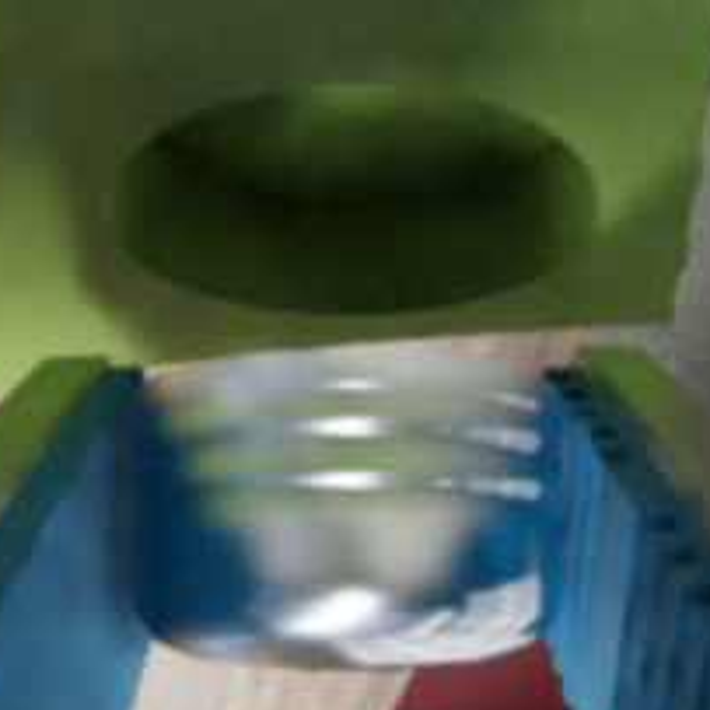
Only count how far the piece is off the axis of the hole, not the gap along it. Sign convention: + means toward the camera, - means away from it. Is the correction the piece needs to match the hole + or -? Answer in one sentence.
The correction is +.
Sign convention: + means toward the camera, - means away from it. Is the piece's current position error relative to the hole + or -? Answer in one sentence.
The error is -.
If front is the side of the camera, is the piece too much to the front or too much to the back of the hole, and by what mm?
Too much to the back, 5.6 mm.
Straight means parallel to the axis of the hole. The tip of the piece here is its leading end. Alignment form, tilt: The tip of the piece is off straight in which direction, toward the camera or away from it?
The tip is off straight by 6° toward the camera.
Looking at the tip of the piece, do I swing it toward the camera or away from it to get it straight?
Away
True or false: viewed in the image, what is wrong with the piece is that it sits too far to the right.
False
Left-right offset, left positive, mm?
0.6 mm
